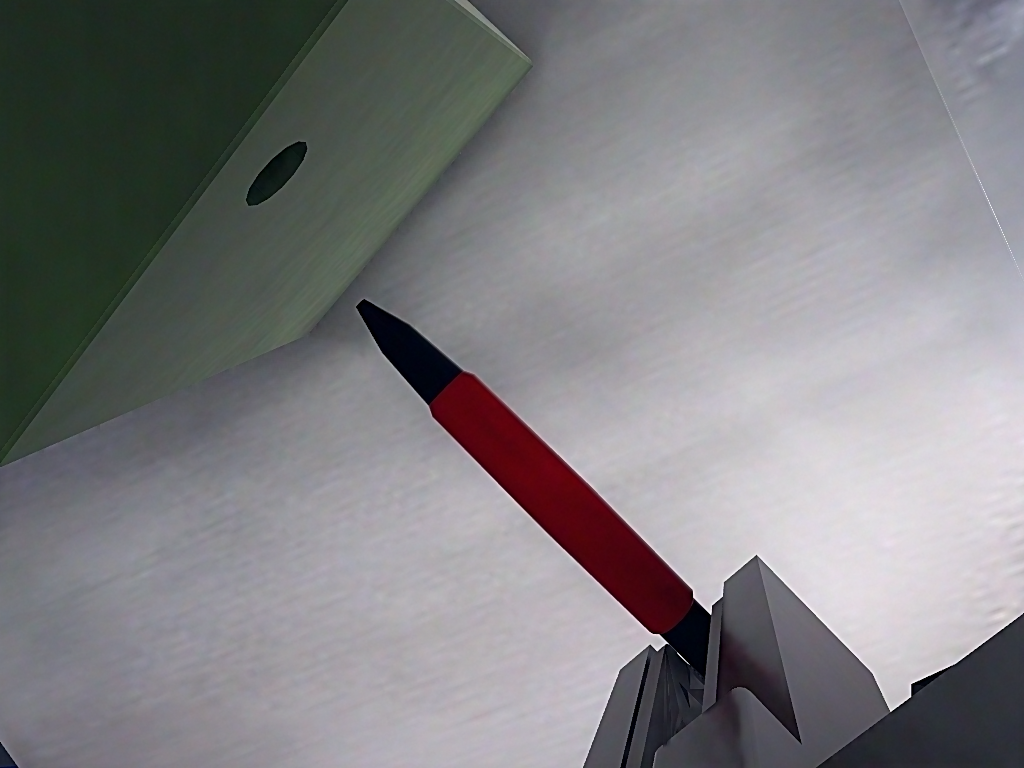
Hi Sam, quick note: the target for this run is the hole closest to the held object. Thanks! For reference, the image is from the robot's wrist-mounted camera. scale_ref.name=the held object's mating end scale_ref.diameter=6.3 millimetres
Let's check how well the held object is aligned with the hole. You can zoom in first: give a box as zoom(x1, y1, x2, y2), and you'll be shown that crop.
zoom(0, 130, 570, 700)
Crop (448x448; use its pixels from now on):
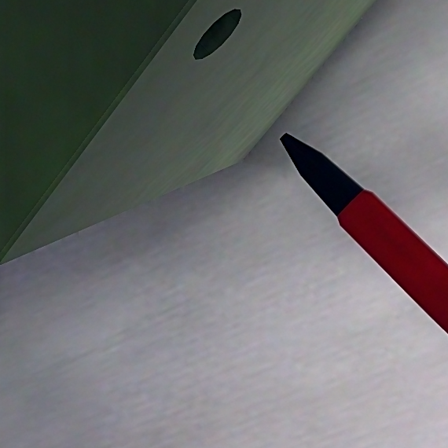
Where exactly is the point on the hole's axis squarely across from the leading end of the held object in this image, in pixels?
(302, 113)
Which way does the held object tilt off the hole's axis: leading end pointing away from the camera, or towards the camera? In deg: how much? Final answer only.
Away, 1°
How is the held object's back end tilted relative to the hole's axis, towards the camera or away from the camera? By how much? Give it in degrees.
Towards, 1°
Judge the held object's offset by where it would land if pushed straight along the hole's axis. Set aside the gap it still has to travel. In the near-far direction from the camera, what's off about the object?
It's too far from the camera.
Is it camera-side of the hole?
No.
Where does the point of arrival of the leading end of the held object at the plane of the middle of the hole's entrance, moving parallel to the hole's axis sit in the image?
(199, 58)
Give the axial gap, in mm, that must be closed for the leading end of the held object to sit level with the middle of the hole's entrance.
14.3 mm
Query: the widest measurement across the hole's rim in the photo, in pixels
67 px
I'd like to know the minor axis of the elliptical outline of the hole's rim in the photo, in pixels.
21 px
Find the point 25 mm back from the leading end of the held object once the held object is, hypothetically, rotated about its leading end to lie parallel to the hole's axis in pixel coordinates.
(427, 270)
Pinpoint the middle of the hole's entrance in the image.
(217, 34)
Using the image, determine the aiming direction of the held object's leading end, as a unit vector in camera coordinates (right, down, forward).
[-0.71, -0.70, 0.00]
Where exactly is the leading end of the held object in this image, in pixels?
(283, 136)
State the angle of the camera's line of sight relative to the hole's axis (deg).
73°
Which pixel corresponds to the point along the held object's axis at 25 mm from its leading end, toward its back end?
(423, 275)
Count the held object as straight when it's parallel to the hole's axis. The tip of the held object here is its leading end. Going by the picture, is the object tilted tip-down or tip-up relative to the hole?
tip-up
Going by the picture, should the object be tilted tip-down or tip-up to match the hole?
tip-down
